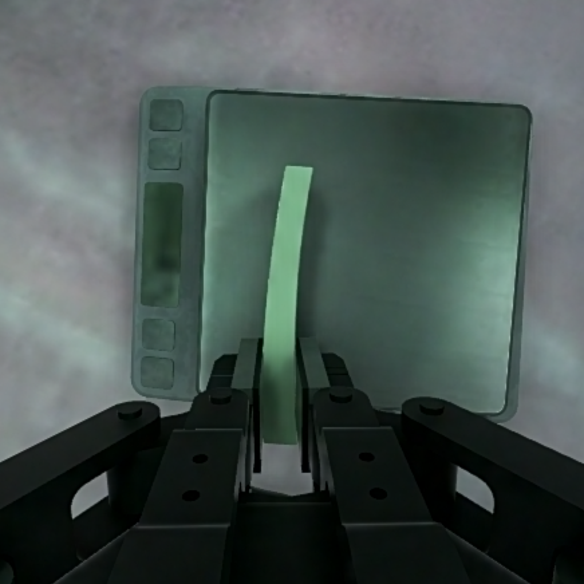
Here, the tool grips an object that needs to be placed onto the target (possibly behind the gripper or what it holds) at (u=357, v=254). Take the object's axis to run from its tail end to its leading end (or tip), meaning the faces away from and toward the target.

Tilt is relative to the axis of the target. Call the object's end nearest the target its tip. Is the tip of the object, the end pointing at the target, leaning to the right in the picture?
No

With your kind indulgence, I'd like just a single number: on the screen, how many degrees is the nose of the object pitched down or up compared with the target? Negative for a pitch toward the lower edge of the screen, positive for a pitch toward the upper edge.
+4°

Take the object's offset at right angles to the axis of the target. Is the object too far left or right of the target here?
left

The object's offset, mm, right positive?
-23 mm

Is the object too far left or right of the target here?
left

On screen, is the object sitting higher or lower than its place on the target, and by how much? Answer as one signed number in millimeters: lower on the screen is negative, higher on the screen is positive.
-14 mm
